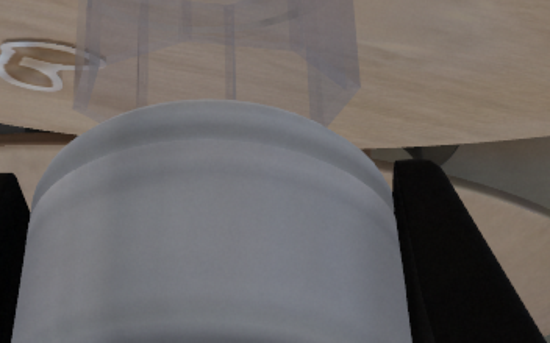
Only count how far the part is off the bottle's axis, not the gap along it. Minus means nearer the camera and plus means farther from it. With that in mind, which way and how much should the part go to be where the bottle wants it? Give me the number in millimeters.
-1.8 mm
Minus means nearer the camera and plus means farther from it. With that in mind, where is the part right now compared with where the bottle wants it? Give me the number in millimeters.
+1.8 mm
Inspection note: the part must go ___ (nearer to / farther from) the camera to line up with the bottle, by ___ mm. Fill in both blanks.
Nearer to, 1.8 mm
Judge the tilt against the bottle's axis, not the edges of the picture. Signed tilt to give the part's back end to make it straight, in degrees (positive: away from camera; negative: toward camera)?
+16°
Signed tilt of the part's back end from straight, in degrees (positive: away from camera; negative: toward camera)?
-16°
